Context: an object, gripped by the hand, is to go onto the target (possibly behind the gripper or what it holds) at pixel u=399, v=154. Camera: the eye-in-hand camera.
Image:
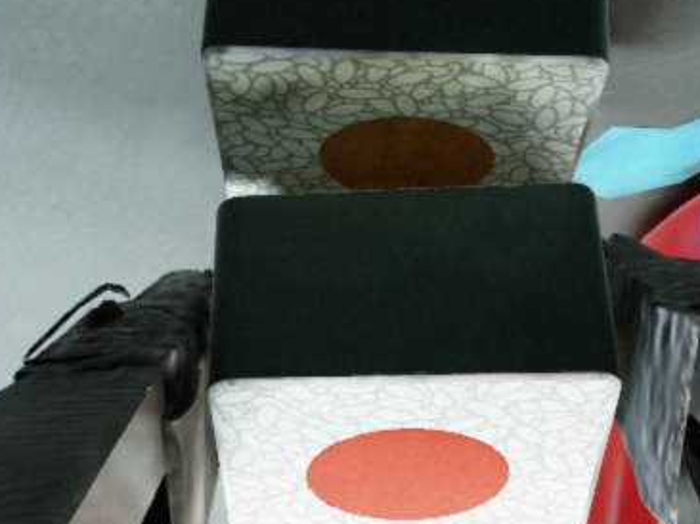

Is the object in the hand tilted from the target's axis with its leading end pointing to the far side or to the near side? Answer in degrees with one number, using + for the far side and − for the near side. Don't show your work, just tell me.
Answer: +11
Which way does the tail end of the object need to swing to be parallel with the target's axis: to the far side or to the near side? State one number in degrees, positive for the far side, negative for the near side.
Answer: +11
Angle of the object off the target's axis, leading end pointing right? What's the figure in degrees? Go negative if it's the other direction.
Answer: -4
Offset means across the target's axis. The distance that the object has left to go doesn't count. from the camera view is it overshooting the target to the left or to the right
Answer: to the right
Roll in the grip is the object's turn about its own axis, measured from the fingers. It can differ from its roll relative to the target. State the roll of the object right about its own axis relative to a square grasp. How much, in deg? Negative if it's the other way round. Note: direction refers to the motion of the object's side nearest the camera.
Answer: 0
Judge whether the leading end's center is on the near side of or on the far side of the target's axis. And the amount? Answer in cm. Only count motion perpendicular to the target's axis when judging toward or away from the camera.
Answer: far side, 1.25 cm
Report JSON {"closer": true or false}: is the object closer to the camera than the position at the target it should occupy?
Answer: {"closer": false}
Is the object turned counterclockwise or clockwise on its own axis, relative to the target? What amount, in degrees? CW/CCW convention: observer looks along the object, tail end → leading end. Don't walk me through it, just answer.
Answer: counterclockwise, 1°
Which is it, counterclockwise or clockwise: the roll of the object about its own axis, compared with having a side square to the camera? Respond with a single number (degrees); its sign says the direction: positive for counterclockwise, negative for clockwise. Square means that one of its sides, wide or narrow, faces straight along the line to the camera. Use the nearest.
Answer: -3
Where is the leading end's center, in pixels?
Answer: [400, 293]
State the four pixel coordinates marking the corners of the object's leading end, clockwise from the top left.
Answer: [207, 191], [601, 178], [560, 375], [239, 386]
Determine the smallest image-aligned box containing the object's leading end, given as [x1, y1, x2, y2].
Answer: [207, 178, 601, 386]
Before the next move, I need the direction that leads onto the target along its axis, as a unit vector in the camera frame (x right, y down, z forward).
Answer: [0.04, -0.91, 0.41]
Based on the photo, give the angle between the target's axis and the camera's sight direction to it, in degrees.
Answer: 62°
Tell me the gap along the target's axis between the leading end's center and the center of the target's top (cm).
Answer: 0.99 cm
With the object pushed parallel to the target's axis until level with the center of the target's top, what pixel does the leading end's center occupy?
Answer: [403, 209]
